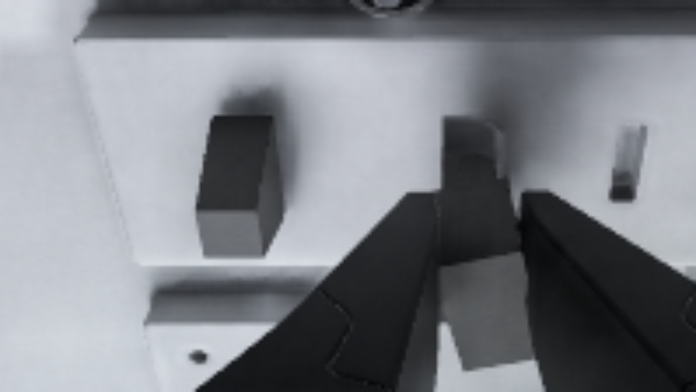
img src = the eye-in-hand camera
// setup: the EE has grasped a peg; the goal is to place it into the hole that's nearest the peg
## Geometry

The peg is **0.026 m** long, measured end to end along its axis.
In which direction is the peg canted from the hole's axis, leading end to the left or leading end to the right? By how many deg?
1° left
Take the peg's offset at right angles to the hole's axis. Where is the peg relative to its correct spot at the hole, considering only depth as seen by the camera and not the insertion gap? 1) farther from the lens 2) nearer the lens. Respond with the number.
1
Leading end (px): (475, 193)
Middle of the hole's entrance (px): (472, 161)
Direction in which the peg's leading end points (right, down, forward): [-0.01, -0.48, 0.88]
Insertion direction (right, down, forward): [0.01, -0.50, 0.86]
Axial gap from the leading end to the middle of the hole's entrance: 3.9 mm
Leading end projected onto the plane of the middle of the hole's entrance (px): (474, 177)
